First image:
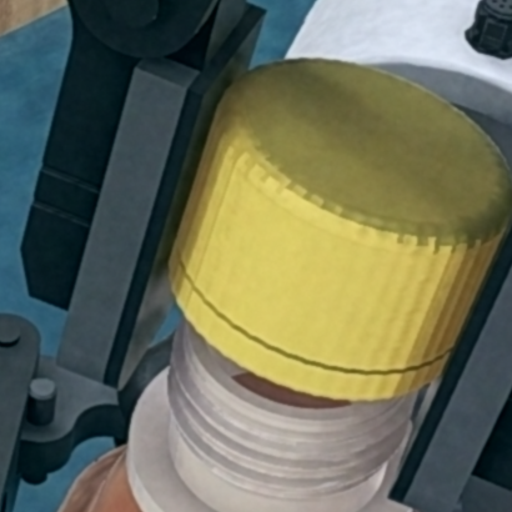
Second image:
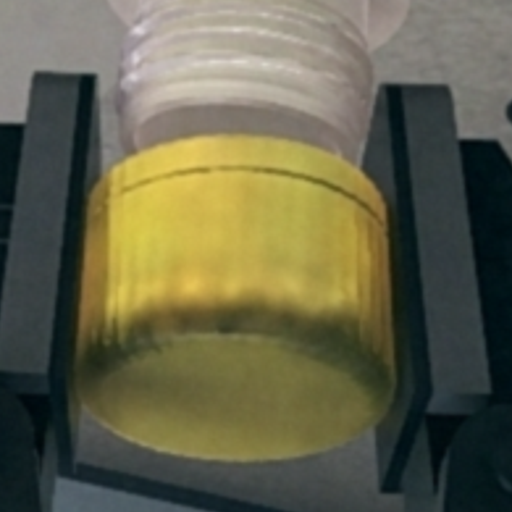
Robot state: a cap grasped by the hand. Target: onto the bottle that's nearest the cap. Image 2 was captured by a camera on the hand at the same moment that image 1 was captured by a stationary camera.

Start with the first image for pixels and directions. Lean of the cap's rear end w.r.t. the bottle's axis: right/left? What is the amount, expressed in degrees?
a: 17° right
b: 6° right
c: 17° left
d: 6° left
b
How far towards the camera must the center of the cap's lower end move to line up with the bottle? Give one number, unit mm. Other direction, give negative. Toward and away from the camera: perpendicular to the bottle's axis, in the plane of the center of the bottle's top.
-1.8
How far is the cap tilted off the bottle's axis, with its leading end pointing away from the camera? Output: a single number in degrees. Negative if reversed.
-8
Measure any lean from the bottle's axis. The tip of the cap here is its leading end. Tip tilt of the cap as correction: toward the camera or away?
As correction, the tip should be tilted 8° away from the camera.
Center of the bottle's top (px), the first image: (304, 333)
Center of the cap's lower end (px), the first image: (313, 304)
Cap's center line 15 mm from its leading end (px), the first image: (356, 190)
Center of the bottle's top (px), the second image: (236, 151)
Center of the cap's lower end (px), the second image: (234, 215)
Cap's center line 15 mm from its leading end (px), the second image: (233, 346)
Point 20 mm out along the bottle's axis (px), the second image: (215, 334)
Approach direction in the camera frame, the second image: [0.15, -0.90, 0.41]
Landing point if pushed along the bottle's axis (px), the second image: (240, 159)
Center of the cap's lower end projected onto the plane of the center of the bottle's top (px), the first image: (304, 346)
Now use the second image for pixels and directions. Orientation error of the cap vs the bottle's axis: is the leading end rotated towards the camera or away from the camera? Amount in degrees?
9° away
